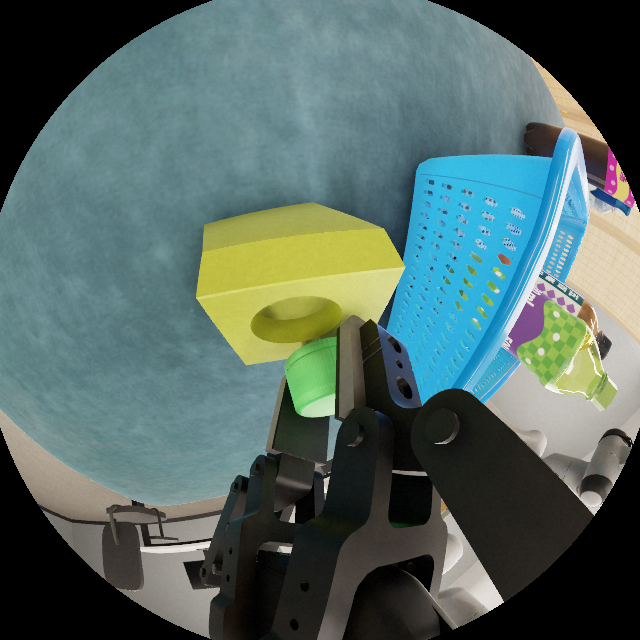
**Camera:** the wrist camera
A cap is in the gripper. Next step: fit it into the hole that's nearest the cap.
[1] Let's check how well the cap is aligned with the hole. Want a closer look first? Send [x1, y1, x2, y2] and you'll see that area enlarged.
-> [200, 260, 400, 460]
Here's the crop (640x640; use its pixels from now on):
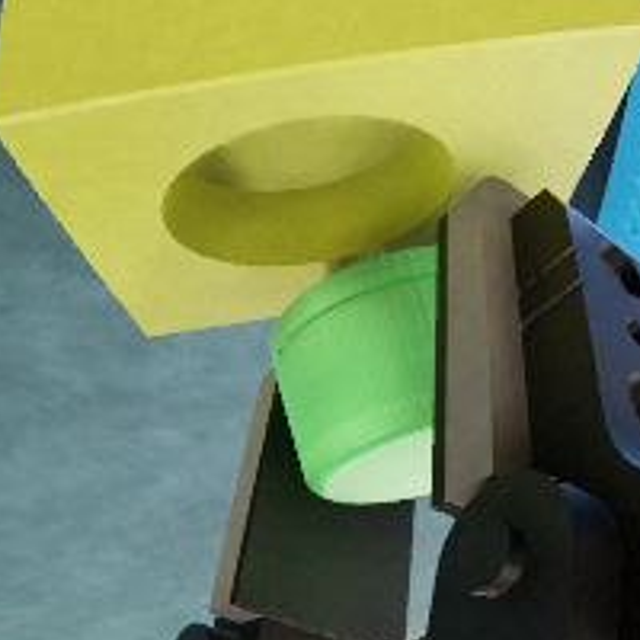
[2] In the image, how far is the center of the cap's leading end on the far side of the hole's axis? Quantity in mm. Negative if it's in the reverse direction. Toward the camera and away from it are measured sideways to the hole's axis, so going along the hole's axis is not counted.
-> 13.7
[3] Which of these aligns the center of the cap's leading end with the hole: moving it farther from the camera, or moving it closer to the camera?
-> Closer
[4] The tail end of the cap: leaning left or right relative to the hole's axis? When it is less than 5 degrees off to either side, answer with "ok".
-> ok
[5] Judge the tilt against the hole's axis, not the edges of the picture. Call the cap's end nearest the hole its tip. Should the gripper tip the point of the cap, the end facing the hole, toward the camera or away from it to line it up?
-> Toward the camera
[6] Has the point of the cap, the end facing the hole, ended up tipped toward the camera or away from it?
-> Away from it
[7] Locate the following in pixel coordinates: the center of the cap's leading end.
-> (396,319)
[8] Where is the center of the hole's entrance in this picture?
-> (310,203)
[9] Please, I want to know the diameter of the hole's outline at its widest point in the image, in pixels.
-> 296 px
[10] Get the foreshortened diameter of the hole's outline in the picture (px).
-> 144 px
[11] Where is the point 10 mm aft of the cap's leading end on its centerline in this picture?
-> (419,394)
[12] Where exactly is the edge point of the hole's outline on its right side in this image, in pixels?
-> (455,173)
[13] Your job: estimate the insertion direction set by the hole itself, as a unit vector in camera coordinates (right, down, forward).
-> [-0.20, -0.86, 0.47]
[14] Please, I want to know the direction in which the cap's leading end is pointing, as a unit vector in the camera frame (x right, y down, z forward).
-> [-0.25, -0.76, 0.59]
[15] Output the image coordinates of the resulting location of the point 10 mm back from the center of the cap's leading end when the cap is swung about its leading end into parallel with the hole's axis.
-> (414,399)
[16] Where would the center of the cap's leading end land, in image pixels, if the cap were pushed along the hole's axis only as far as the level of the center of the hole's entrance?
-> (379,242)
